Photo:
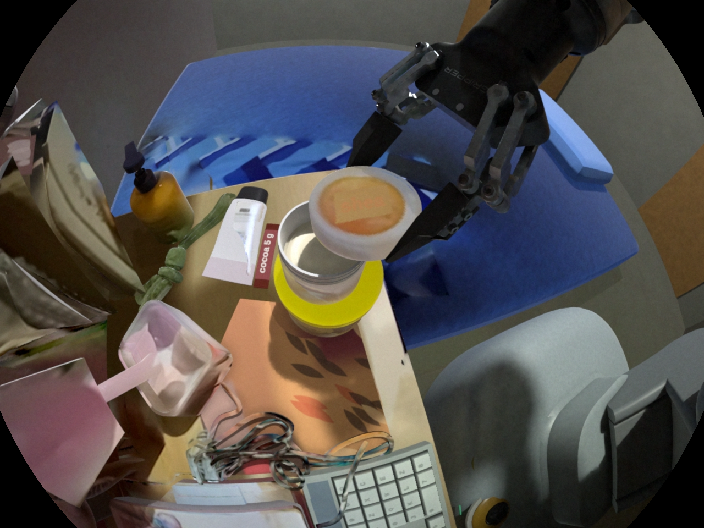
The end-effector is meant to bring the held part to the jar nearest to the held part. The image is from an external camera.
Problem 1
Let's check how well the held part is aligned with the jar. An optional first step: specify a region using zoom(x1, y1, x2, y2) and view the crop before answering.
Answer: zoom(230, 110, 500, 380)
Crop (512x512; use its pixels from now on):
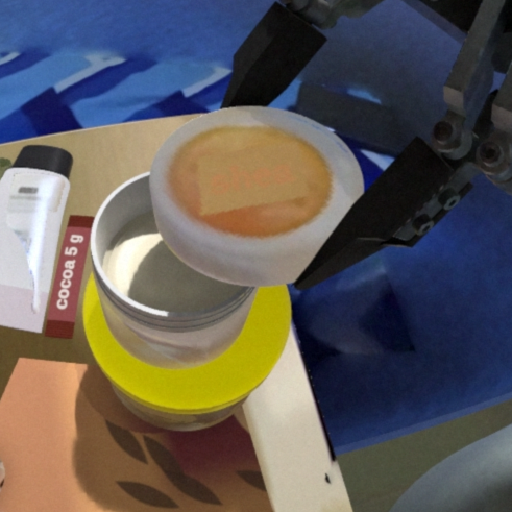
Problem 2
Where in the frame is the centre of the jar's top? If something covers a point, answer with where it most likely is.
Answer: (178,235)
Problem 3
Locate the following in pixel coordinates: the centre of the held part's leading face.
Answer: (255,202)
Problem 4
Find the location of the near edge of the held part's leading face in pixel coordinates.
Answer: (244,286)
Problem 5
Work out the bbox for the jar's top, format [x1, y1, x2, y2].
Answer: [90, 167, 266, 317]
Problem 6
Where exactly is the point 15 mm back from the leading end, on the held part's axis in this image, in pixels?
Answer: (257,170)
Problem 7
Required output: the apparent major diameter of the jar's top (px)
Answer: 176 px
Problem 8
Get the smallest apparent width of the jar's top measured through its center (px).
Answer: 149 px
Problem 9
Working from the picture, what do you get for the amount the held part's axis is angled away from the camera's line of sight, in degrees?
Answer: 43°
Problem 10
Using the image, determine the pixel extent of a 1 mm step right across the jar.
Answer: 2.9
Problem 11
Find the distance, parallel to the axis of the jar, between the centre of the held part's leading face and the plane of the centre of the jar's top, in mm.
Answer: 11 mm
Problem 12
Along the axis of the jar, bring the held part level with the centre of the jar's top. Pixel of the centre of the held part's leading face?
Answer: (250,220)
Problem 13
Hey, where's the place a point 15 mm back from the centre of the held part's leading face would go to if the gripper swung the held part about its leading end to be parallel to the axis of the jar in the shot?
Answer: (262,174)
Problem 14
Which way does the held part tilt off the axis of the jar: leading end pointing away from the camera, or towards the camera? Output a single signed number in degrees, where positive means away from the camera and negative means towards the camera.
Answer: -5
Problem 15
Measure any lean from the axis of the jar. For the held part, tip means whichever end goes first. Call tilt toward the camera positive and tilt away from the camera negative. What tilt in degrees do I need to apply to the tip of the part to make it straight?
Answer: -5°
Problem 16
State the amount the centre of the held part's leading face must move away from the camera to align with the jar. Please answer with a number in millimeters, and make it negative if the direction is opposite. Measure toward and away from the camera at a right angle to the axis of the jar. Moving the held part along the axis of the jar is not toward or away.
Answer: -11
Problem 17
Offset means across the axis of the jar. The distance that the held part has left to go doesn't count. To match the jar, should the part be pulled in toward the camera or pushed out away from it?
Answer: Pulled in
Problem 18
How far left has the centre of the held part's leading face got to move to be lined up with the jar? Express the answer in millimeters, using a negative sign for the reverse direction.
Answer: 24
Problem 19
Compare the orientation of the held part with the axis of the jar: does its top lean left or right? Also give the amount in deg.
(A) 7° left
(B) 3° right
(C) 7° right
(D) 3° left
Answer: A
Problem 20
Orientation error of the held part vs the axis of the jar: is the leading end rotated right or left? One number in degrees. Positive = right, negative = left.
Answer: 7
